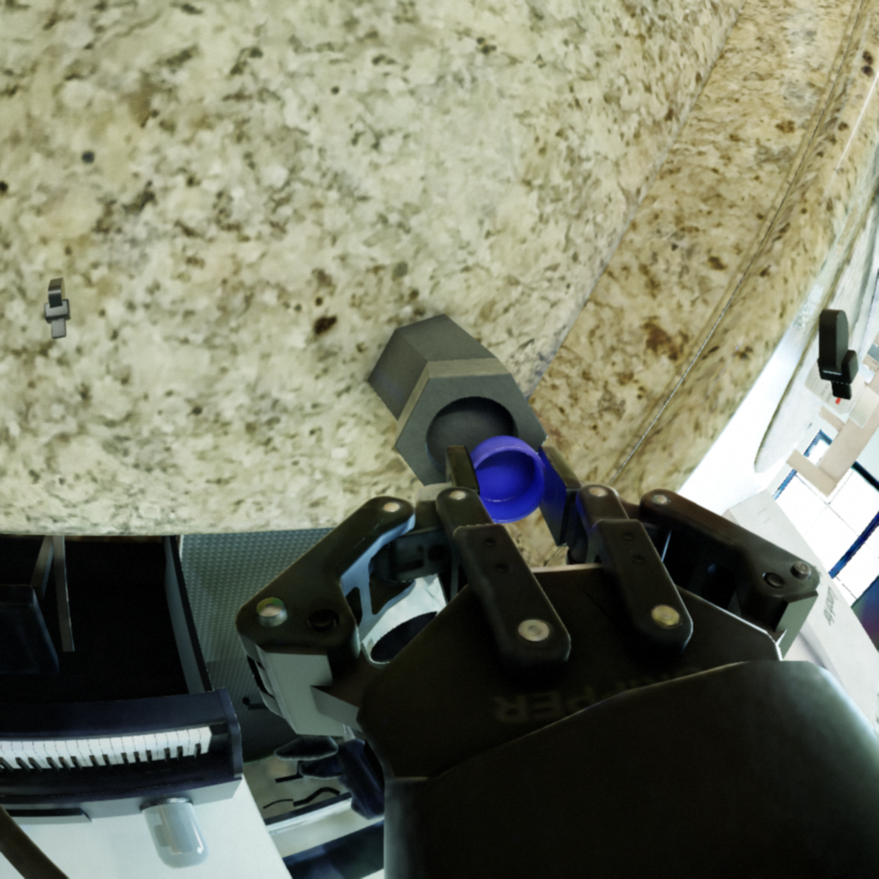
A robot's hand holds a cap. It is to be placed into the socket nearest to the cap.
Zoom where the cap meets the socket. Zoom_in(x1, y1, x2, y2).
zoom_in(370, 350, 620, 600)
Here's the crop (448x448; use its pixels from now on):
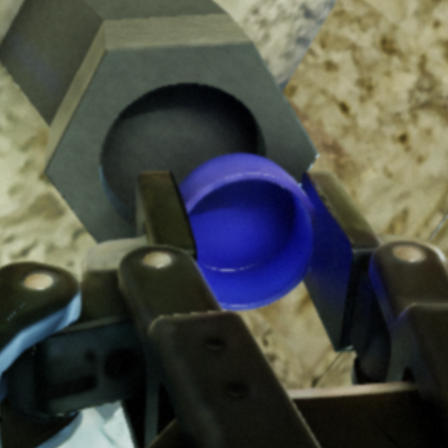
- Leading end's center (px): (233, 213)
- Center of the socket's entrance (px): (183, 163)
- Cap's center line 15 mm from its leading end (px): (246, 242)
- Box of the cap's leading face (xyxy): [167, 151, 297, 272]
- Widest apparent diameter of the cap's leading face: 133 px
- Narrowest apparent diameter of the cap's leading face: 118 px
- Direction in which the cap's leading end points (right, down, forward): [-0.05, -0.31, 0.95]
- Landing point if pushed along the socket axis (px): (230, 205)

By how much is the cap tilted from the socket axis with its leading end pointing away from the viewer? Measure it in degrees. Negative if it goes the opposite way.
3

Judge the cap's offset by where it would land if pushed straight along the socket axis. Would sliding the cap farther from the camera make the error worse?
Yes

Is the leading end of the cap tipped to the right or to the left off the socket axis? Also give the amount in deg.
Left, 2°
